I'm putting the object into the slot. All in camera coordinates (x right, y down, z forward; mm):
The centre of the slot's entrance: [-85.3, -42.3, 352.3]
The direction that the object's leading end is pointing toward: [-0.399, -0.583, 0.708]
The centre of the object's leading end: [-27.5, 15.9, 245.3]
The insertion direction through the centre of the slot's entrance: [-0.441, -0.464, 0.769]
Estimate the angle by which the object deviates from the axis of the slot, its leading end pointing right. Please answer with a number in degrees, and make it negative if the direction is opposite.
2
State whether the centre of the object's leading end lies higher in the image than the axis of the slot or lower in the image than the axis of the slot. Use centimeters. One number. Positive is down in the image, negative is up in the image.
-0.54
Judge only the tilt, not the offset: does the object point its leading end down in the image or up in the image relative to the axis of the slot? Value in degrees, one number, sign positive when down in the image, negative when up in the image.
-8
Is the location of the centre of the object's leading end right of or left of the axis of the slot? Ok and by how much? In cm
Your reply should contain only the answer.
0.18 cm left
